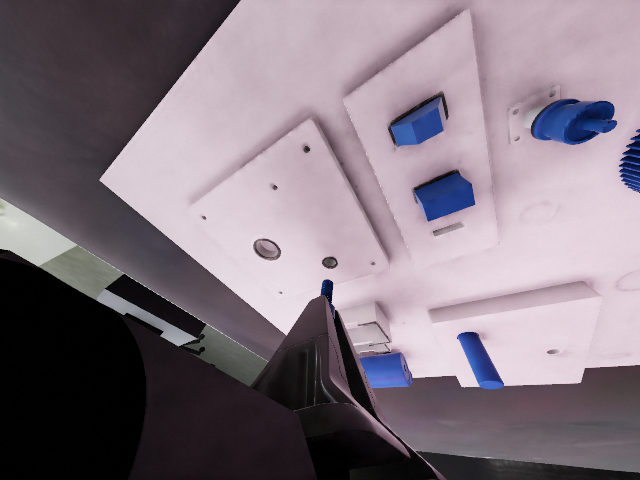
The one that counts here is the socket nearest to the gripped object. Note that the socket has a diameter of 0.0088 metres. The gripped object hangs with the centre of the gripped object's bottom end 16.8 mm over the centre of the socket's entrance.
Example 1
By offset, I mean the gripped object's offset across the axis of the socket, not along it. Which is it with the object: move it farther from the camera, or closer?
Move it closer to the camera, 3.7 mm.
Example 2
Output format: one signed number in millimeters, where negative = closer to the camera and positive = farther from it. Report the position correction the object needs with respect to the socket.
-3.7
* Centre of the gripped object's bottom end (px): (327, 282)
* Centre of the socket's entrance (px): (329, 262)
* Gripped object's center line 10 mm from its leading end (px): (326, 294)
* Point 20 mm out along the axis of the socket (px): (327, 282)
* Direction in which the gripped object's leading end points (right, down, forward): [0.12, -0.58, 0.81]
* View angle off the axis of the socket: 44°
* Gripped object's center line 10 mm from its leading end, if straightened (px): (326, 294)
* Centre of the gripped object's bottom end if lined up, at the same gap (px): (327, 279)
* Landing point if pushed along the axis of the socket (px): (329, 266)
